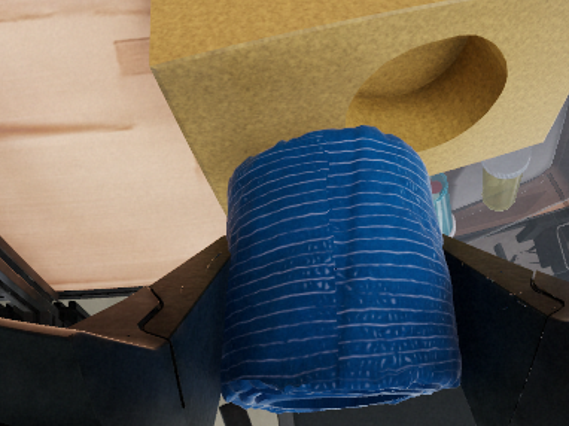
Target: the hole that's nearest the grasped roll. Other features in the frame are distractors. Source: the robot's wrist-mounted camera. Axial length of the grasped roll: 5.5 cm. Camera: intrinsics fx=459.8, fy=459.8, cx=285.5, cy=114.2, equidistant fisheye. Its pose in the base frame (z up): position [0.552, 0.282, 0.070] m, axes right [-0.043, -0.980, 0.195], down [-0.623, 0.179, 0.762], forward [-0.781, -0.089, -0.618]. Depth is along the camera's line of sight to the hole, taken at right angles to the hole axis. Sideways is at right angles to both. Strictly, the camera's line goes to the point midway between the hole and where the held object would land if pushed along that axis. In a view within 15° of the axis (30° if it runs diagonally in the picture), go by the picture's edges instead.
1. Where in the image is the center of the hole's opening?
[429, 103]
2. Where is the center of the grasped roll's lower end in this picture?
[327, 179]
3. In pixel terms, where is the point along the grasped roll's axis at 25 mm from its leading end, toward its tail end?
[333, 273]
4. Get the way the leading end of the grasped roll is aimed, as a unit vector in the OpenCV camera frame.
[-0.01, -0.76, 0.65]
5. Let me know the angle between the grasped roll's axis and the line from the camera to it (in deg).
58.1
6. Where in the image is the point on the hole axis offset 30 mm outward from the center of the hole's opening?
[471, 192]
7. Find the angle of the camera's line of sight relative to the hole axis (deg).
56.8
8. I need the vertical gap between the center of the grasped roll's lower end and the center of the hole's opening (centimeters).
1.68
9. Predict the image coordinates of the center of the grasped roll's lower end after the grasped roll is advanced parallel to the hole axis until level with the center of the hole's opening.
[311, 127]
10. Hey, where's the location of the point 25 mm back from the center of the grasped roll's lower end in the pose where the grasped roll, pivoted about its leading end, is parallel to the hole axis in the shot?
[353, 271]
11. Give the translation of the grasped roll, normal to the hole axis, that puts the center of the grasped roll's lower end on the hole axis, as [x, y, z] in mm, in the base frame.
[0.9, -34.7, 0.0]
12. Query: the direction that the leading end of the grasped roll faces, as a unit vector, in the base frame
[-0.03, -0.18, -0.98]
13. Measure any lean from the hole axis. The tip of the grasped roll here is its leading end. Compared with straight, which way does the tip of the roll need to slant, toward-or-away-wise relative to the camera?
Toward the camera
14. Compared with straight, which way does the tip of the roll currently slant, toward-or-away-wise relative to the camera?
Away from the camera
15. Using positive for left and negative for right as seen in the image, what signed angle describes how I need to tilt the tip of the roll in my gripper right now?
9.4°
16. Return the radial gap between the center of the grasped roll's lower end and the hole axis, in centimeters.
3.47
